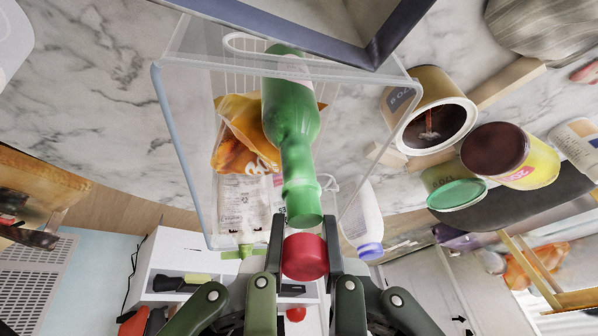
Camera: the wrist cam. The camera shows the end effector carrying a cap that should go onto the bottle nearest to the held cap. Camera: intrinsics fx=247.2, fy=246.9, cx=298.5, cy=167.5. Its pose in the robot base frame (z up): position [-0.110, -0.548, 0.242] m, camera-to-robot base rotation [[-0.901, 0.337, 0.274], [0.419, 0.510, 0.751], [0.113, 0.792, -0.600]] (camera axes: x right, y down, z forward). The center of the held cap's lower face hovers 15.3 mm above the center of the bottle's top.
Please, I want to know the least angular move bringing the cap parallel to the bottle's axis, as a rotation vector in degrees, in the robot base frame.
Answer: [-19, 0, 0]
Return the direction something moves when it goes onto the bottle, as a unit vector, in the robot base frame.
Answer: [0.00, 0.00, -1.00]
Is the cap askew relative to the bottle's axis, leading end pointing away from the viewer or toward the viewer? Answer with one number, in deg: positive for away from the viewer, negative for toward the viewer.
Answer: 18
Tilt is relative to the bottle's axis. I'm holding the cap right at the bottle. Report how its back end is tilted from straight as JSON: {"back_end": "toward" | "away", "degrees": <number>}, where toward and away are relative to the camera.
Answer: {"back_end": "toward", "degrees": 18}
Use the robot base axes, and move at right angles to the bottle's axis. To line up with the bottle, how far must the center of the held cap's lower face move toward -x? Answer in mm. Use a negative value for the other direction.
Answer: 2
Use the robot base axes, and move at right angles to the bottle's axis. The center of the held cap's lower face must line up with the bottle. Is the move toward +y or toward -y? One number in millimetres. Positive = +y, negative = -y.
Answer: 3
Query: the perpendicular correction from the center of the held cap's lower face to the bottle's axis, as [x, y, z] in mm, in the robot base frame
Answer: [-1.7, 3.1, 0.0]
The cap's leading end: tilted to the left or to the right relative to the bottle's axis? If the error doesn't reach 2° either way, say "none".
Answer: right
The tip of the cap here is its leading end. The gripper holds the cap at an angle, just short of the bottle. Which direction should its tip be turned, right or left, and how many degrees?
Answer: Left, 7 degrees
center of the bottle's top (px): [305, 221]
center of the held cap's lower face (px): [303, 246]
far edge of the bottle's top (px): [306, 228]
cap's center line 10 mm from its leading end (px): [303, 262]
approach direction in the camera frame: [-0.11, -0.79, 0.60]
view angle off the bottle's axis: 65°
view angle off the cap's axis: 53°
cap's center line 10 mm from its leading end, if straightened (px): [306, 265]
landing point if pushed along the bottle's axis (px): [300, 220]
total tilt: 19°
